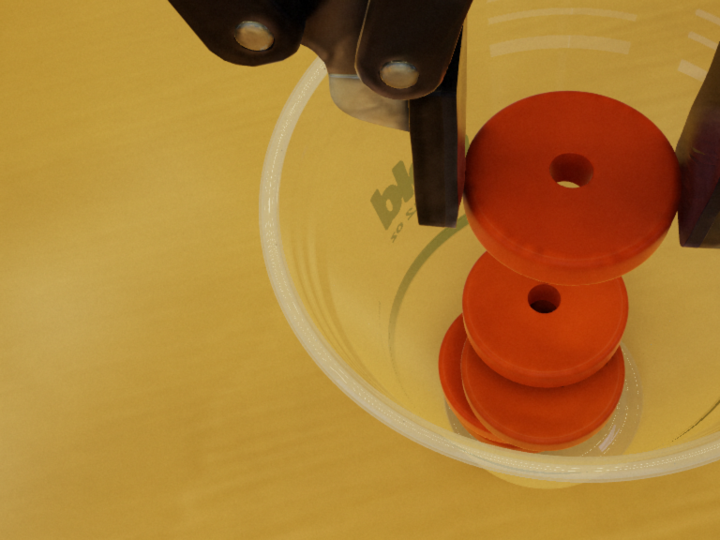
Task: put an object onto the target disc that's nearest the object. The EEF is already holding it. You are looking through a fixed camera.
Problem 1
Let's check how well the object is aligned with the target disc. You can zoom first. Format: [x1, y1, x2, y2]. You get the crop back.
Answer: [280, 50, 720, 490]
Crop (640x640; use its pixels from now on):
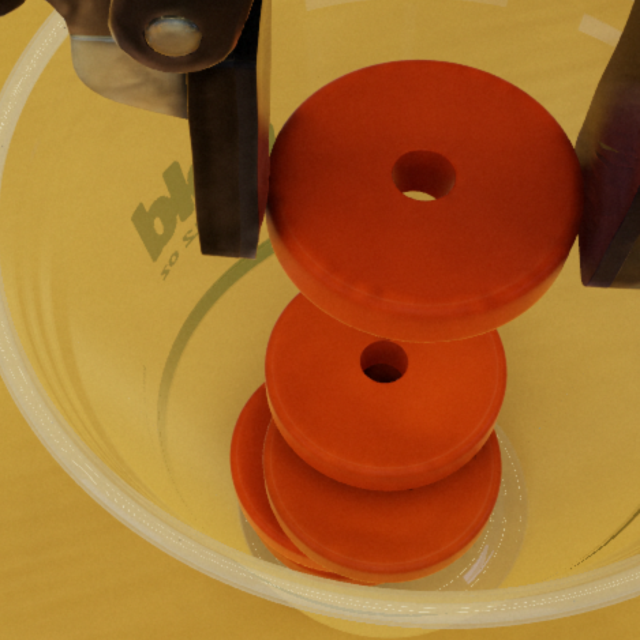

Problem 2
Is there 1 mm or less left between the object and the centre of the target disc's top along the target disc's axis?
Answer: no
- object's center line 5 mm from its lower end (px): (419, 194)

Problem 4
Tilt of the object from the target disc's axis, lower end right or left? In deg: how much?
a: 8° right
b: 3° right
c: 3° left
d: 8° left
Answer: c

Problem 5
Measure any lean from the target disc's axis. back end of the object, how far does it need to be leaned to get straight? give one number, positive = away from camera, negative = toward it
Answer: -2°

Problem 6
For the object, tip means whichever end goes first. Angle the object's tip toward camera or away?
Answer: away
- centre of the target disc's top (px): (384, 361)
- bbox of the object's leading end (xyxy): [265, 99, 568, 347]

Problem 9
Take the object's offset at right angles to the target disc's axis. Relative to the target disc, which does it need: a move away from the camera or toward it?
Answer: toward
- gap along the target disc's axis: 42 mm
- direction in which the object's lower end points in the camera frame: [0.10, 0.47, 0.87]
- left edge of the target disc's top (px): (266, 347)
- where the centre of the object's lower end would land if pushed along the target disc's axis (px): (397, 354)
